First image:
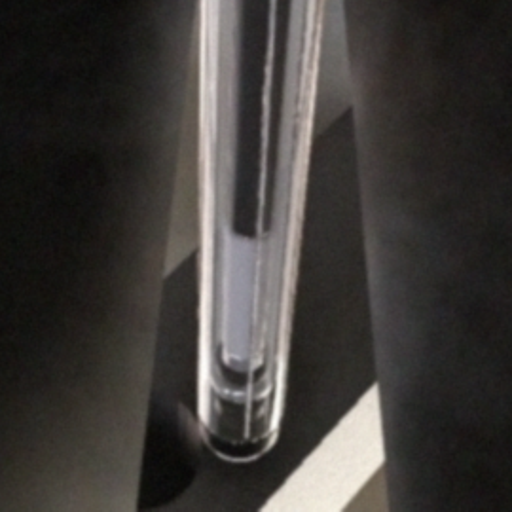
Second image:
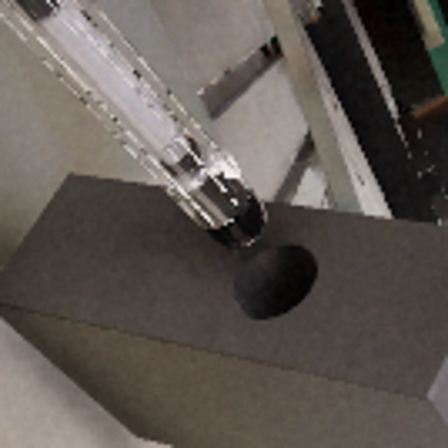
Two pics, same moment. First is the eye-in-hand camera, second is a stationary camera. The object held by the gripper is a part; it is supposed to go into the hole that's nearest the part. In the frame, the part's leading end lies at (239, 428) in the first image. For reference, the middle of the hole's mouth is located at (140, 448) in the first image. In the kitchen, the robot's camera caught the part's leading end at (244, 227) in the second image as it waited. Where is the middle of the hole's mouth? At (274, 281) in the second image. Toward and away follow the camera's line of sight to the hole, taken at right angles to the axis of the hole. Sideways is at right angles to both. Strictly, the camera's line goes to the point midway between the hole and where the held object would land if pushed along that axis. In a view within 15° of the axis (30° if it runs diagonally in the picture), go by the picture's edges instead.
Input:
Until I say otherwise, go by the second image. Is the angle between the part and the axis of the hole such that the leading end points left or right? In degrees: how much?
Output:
right, 5 degrees
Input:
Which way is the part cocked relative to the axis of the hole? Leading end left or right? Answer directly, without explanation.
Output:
right
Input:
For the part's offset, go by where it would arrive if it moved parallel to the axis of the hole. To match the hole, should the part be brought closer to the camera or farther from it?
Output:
Closer
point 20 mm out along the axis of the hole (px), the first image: (137, 362)
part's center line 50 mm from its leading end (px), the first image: (256, 112)
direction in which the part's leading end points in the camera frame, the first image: [-0.04, 0.72, 0.69]
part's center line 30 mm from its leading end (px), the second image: (87, 52)
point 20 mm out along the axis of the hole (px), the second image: (190, 168)
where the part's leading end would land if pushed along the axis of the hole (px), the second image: (251, 237)
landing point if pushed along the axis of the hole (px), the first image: (238, 435)
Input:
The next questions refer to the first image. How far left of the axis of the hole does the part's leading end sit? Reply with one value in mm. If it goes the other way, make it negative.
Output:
-10
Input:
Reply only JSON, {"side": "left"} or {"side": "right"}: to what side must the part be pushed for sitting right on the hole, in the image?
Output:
{"side": "left"}
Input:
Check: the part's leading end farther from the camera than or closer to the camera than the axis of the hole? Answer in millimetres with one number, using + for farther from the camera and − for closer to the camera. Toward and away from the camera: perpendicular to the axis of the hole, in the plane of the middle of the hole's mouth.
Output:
2
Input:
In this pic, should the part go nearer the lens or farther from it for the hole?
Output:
Nearer
